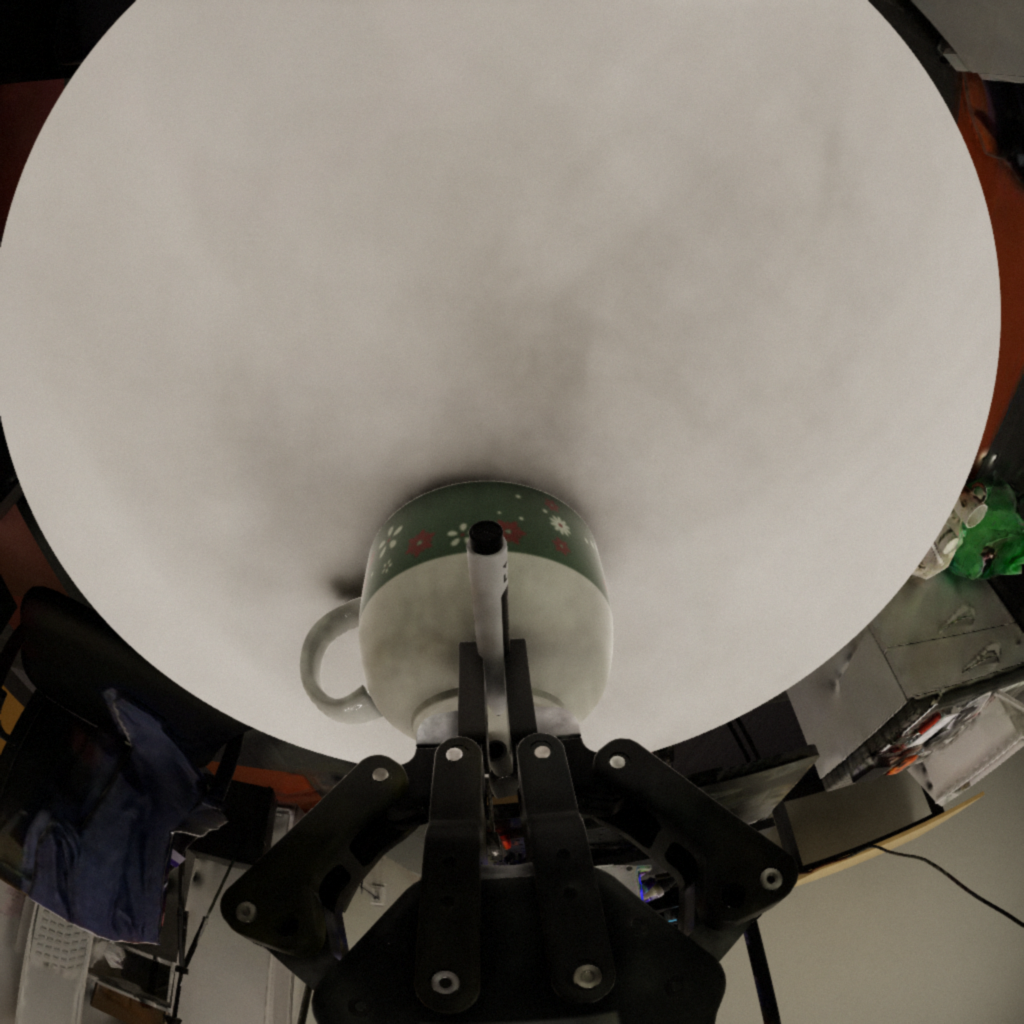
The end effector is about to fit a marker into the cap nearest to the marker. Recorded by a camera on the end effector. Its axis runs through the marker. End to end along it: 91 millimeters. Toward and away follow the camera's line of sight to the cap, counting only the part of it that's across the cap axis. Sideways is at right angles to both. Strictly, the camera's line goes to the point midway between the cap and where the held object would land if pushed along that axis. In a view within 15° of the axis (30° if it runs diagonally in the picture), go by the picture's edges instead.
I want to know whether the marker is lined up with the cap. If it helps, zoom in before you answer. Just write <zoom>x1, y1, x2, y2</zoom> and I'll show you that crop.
<zoom>430, 660, 550, 780</zoom>
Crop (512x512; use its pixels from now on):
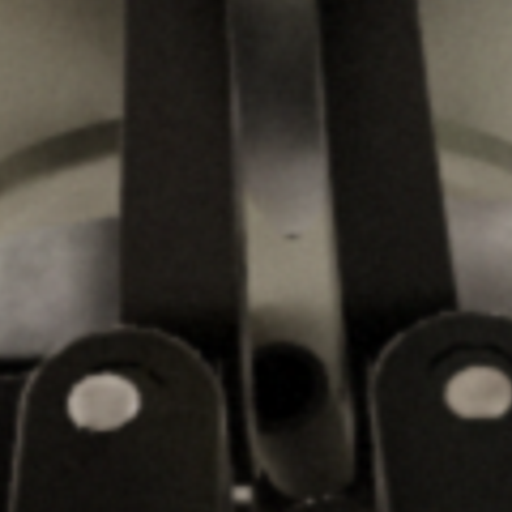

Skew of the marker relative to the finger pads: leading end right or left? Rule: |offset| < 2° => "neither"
neither

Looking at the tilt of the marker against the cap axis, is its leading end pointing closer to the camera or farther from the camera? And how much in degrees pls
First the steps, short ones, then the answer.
Leading end at (292, 237)
30 mm back along its center line: (278, 53)
If it were straight, that would be at (214, 55)
The difference has a component of 21.5 px closer to the camera
At about 10.69 px/mm, that's 21.5 / 10.69 = 2.0 mm
Its back end leans asin(2.0 / 30) = 4° that way, so its leading end points farther from the camera
Final answer: 4° farther

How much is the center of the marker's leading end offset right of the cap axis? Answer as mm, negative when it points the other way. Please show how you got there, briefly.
Leading end at (292, 237), cap at (276, 386)
Gap along the axis ≈ 26.7 mm
Pushed straight in, it lands at (347, 362)
Its miss has a component of 74.1 px right
Scale that way ≈ 10.35 px/mm
Offset = 74.1 / 10.35 = 7.2 mm
Final answer: 7.2

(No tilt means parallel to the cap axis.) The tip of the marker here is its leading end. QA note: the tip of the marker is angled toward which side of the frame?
Left

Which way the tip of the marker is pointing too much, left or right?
It points too much to the left.

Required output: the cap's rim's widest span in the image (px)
77

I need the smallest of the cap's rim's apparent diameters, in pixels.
67

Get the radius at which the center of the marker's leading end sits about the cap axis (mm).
7.2
